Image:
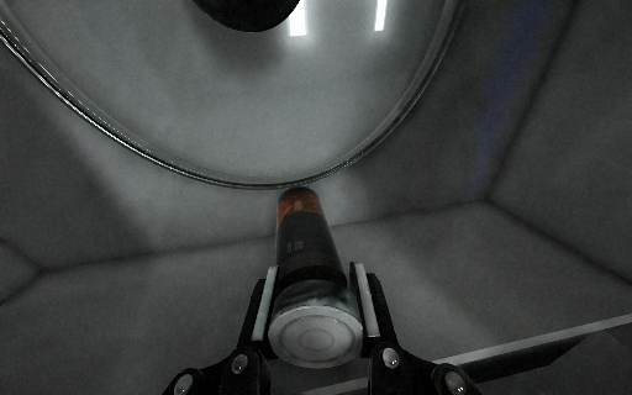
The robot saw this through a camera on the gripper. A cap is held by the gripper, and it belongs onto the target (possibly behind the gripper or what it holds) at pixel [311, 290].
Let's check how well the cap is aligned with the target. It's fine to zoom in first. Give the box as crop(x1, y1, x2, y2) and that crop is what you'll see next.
crop(220, 230, 370, 380)
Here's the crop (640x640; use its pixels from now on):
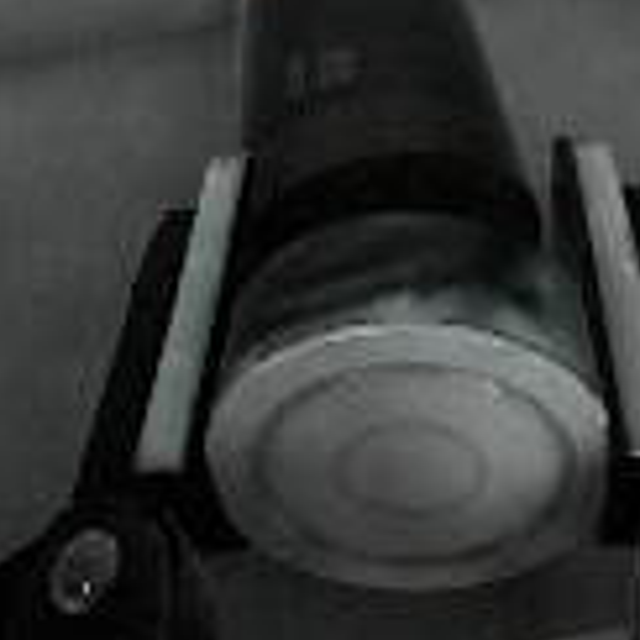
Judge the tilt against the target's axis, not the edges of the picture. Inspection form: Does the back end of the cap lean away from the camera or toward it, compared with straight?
The back end leans 8° toward the camera.
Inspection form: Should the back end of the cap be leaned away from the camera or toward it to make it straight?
The back end should be leaned 8° away from the camera.
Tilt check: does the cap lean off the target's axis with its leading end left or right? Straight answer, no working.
right
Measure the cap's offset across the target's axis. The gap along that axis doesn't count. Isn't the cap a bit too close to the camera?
Yes
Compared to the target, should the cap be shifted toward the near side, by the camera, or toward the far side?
Toward the far side, 4 mm.
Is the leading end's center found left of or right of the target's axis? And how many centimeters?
right, 0.1 cm
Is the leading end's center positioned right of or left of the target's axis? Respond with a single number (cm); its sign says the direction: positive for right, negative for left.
0.1
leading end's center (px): [411, 347]
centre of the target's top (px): [392, 260]
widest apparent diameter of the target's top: 314 px
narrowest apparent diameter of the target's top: 190 px
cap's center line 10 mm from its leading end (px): [410, 442]
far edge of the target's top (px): [405, 346]
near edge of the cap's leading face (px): [395, 213]
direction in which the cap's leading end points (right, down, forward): [0.01, -0.40, 0.92]
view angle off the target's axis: 57°
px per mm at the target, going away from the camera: 4.7
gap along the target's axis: 1.4 cm
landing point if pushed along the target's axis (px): [394, 239]
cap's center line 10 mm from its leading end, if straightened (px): [427, 447]
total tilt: 12°
